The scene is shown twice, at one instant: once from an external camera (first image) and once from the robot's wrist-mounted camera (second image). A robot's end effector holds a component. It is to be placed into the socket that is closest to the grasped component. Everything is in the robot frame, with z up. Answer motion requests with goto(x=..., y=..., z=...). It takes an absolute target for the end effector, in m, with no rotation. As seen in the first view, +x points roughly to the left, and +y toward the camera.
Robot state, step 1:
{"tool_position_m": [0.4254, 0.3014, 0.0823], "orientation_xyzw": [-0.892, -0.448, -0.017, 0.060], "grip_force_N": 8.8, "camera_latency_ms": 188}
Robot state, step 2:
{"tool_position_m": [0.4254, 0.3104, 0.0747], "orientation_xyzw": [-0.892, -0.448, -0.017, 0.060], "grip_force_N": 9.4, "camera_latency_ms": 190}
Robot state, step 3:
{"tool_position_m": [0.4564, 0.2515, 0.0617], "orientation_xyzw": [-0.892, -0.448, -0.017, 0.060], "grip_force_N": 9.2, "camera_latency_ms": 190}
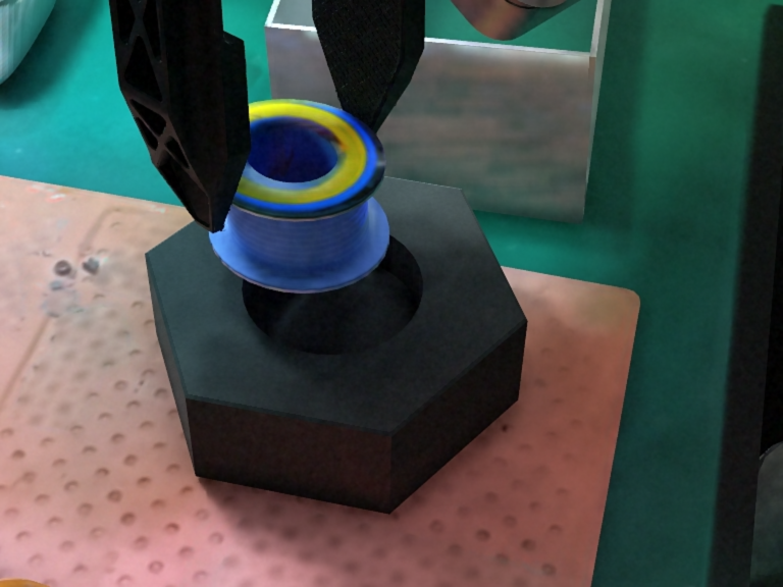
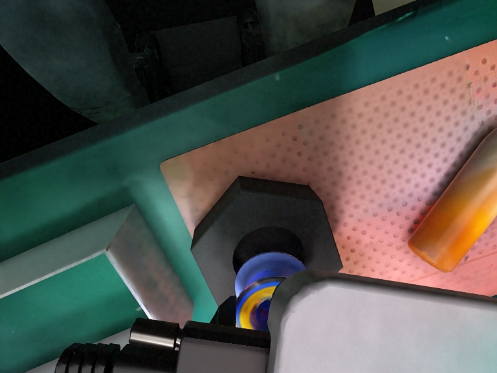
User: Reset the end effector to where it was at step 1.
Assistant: goto(x=0.4254, y=0.3014, z=0.0823)
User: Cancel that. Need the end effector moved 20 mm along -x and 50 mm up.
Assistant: goto(x=0.4364, y=0.2515, z=0.1117)
